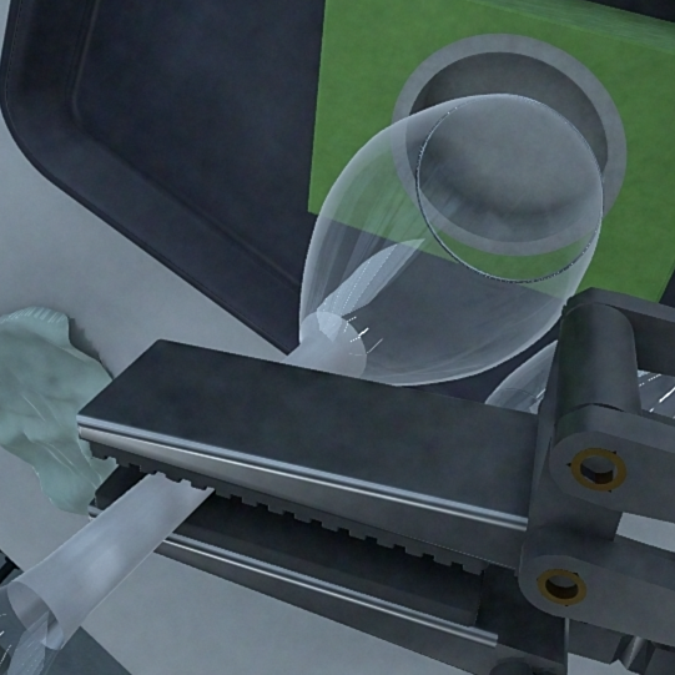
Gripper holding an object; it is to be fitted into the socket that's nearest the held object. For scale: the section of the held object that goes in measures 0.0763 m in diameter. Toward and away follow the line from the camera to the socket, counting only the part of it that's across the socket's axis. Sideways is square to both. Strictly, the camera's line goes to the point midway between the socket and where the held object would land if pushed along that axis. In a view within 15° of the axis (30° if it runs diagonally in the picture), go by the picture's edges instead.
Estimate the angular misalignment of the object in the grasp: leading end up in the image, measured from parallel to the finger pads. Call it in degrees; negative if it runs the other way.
0
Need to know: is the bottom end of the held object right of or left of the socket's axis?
right
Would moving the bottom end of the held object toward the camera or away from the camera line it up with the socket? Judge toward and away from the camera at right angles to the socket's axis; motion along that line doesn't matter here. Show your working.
Leading end at (504, 191), socket at (501, 153)
Gap along the axis ≈ 20.8 mm
Pushed straight in, it lands at (516, 168)
Its miss has a component of 6.1 px away from the camera
Scale that way ≈ 2.31 px/mm
Offset = 6.1 / 2.31 = 2.6 mm
Final answer: toward
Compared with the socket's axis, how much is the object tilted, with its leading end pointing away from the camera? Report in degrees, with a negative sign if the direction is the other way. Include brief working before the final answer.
Leading end at (504, 191)
50 mm back along its center line: (447, 243)
If it were straight, that would be at (467, 266)
The difference has a component of 9.2 px toward the camera
At about 2.73 px/mm, that's 9.2 / 2.73 = 3.4 mm
Its back end leans asin(3.4 / 50) = 4° that way, so its leading end points away from the camera
Final answer: 4
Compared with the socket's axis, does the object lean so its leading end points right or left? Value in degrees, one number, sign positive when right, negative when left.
10
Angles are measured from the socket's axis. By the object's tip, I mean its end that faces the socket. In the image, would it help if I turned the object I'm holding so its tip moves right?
No
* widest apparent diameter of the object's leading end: 198 px
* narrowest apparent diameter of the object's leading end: 177 px
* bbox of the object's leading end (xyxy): [416, 93, 604, 282]
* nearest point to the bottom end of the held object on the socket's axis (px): (489, 176)
